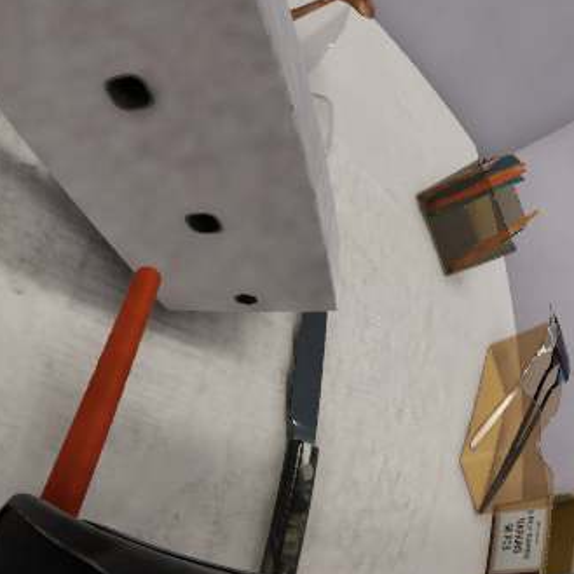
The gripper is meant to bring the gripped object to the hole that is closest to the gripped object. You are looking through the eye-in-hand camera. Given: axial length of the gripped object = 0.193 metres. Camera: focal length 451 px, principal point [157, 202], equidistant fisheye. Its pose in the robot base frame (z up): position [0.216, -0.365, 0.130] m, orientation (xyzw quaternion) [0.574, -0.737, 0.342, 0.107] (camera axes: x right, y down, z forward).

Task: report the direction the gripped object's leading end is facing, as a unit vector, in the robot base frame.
[0.72, -0.70, -0.02]
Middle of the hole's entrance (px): [203, 223]
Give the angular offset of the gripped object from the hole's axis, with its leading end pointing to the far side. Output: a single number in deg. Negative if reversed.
+3.8
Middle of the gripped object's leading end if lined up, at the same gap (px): [186, 300]
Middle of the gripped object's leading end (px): [150, 271]
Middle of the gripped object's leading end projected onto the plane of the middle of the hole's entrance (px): [172, 191]
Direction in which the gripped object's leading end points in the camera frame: [0.30, -0.73, 0.62]
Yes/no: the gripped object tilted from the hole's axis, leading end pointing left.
No
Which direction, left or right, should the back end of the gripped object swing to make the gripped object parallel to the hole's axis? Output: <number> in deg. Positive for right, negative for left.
+4.4
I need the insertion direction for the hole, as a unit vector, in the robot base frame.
[0.78, -0.62, 0.00]
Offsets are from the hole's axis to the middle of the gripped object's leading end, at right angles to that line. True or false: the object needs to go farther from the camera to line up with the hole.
True
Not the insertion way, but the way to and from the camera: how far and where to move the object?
9.7 mm farther from the camera
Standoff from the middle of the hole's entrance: 20.7 mm
